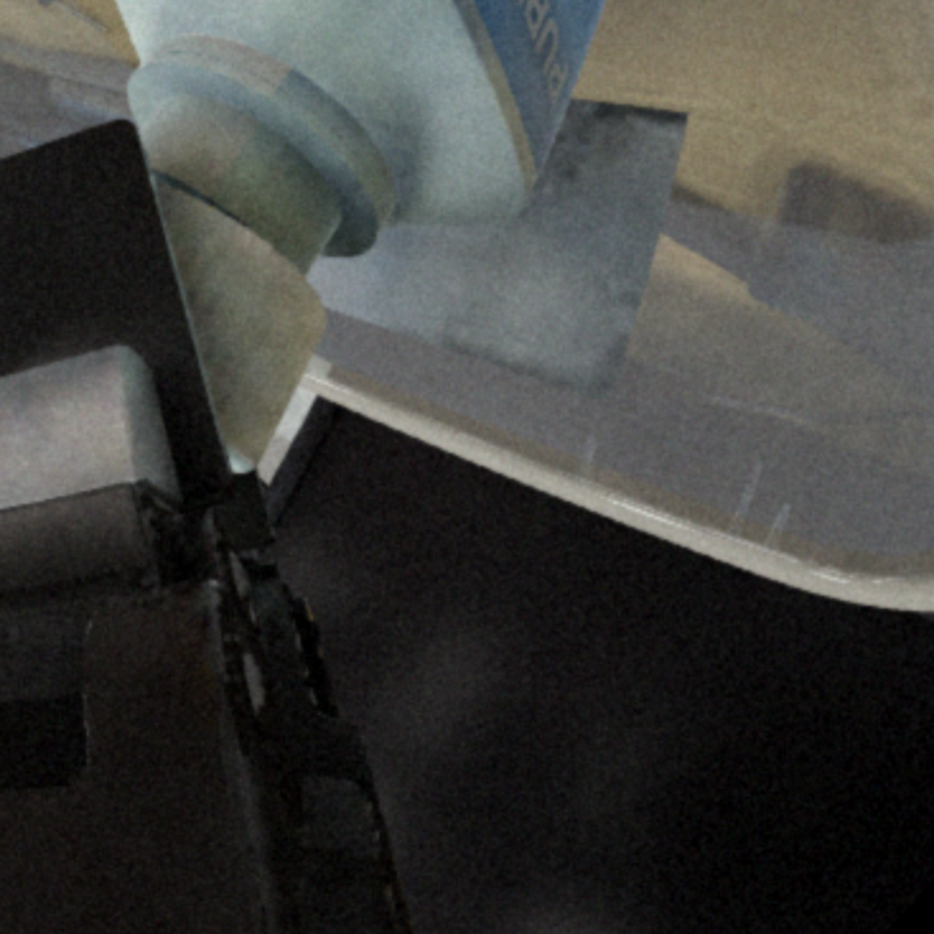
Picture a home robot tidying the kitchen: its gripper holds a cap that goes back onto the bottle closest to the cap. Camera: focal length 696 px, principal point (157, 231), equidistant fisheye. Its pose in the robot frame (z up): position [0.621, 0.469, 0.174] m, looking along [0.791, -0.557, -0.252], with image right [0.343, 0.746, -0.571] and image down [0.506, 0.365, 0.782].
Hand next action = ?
Tilt the cap's tail end 6.4° left and 4.4° farther from the camera, pivoting on its leading end. Shift the cap 2 mm closer to the camera. Then push it straight on.

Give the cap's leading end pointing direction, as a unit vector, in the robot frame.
[0.00, -0.13, -0.99]

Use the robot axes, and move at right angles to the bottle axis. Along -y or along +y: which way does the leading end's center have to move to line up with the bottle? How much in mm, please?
1 mm +y

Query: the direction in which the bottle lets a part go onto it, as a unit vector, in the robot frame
[0.00, 0.00, -1.00]

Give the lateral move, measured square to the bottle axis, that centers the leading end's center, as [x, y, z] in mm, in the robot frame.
[-1.2, 1.2, 0.0]

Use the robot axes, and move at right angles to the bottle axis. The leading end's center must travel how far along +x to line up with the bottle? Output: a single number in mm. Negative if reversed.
-1

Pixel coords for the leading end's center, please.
(178, 258)

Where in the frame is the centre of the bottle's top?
(199, 235)

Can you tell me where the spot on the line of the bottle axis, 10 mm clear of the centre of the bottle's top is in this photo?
(153, 299)

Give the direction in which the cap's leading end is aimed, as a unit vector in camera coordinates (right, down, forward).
[0.47, -0.82, 0.33]

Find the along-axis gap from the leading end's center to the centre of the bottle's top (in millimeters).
4

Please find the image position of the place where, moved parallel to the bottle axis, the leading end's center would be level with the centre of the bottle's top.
(194, 236)

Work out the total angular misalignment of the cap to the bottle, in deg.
7.7
